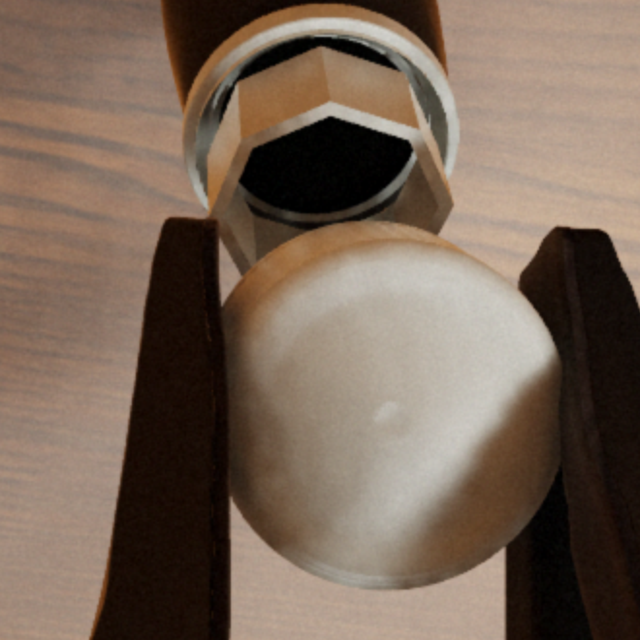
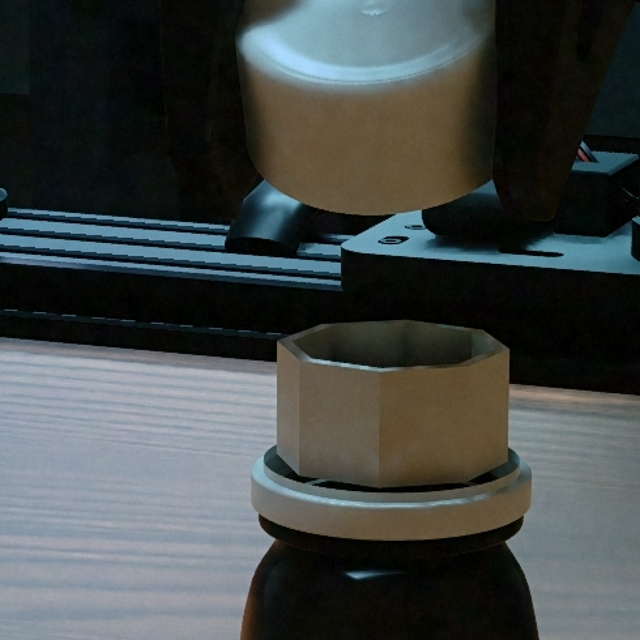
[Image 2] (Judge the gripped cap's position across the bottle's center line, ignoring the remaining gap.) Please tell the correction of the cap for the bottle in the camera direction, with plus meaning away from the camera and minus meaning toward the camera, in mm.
-5.0 mm
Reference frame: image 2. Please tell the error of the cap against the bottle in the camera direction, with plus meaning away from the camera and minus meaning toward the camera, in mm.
+5.0 mm
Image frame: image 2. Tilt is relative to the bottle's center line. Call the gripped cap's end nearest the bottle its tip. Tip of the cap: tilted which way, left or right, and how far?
6° to the right
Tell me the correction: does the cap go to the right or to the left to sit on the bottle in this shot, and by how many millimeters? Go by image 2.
To the right, 0.7 millimeters
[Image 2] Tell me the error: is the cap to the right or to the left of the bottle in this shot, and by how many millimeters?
To the left, 0.7 millimeters
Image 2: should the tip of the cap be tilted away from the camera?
no
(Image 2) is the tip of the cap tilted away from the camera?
yes
